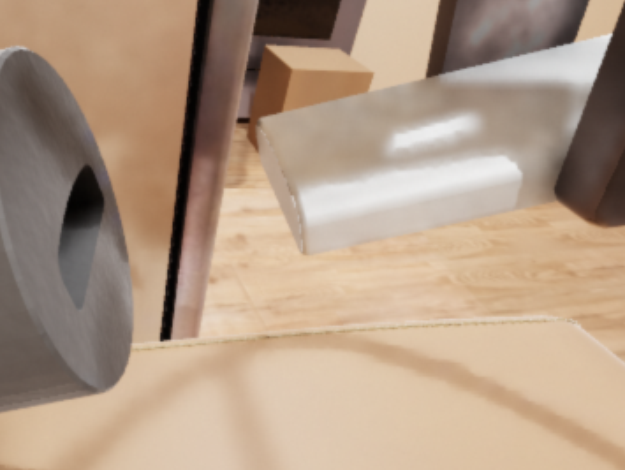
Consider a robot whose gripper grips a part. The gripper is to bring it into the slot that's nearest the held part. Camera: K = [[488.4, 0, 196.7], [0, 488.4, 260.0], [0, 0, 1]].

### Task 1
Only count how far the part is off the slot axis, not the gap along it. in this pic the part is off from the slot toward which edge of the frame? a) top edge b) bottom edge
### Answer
a
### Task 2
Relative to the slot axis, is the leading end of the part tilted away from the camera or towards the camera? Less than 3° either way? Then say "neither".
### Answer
neither
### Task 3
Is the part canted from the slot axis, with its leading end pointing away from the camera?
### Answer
no
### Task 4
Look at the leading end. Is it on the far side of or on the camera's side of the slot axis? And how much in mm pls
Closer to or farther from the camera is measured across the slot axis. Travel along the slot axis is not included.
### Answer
camera's side, 2.5 mm
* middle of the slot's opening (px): [83, 222]
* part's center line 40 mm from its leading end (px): [549, 109]
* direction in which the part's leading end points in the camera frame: [-0.97, 0.22, 0.06]
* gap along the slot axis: 30.7 mm
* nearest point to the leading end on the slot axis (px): [273, 179]
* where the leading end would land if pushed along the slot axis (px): [76, 218]
